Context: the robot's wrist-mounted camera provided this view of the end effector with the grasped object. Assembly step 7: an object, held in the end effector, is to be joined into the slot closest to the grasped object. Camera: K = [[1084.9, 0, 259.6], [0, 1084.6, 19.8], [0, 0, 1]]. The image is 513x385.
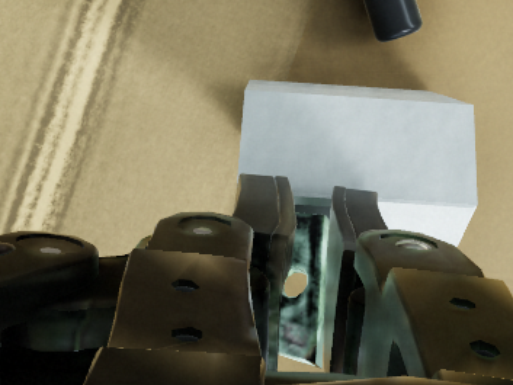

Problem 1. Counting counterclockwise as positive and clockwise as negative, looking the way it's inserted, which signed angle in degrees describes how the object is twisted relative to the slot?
20°
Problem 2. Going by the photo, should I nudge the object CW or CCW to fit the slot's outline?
Nudge it 20° CW.
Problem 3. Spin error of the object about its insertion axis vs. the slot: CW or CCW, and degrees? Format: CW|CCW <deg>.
CCW 20
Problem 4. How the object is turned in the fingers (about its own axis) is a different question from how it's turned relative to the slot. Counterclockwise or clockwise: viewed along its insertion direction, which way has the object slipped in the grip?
It has slipped counterclockwise in the grip.
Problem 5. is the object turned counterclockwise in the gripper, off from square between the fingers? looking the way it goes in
yes
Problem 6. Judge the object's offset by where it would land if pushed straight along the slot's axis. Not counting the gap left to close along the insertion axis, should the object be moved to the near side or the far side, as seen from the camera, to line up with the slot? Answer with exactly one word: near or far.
far
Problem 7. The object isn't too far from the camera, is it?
No, it isn't.
